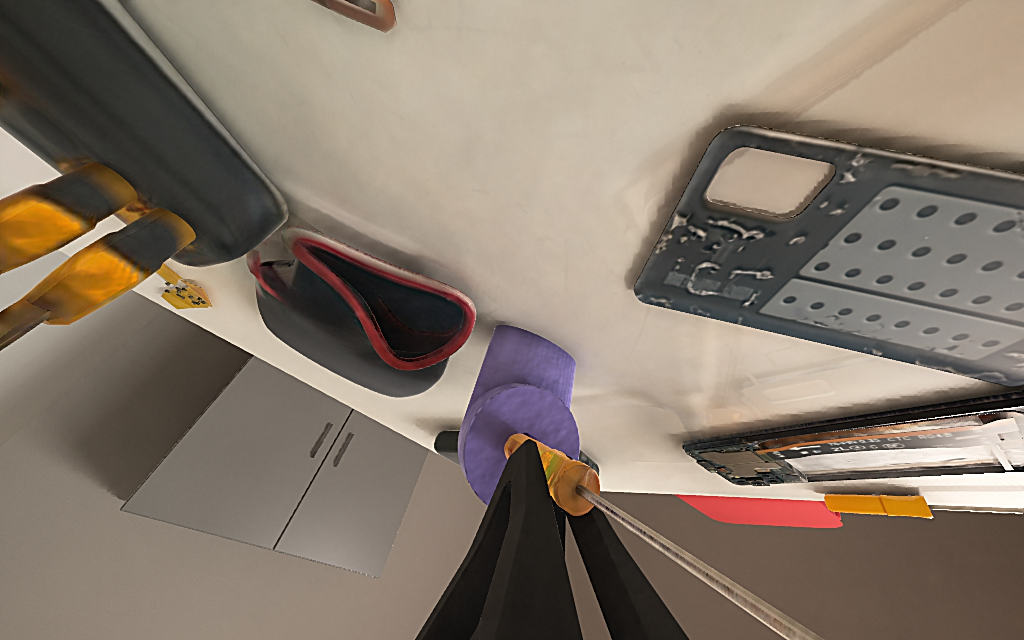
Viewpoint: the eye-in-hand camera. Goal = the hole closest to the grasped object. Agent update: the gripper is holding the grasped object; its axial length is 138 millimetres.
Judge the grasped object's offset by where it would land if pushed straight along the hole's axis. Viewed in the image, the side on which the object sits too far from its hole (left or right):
Left
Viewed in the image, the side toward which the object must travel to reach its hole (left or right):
Right
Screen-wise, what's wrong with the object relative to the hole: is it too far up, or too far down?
It's too far up on the screen.
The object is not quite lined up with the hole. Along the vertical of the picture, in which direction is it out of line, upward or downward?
Upward
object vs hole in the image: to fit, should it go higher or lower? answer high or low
low
